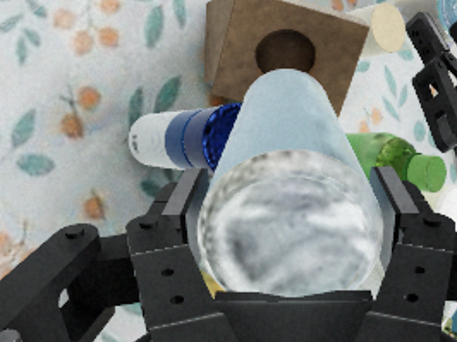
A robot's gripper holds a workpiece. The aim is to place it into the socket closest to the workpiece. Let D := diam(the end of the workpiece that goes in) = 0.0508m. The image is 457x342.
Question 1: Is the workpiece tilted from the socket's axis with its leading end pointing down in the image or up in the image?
down
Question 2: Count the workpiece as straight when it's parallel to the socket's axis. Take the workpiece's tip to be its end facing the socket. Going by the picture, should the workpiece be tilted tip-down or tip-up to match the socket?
tip-up
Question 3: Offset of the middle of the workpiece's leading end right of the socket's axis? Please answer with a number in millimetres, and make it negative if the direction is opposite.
-0.6
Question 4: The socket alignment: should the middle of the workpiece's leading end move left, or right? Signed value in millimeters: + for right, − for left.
0.6
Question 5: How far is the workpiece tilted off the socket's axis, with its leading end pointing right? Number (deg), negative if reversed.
0
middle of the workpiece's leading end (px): x=286, y=111
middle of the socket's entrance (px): x=285, y=60
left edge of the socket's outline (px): x=253, y=60
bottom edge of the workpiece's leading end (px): x=286, y=153
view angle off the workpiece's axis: 15°
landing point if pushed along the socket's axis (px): x=284, y=60
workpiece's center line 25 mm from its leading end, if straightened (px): x=286, y=128
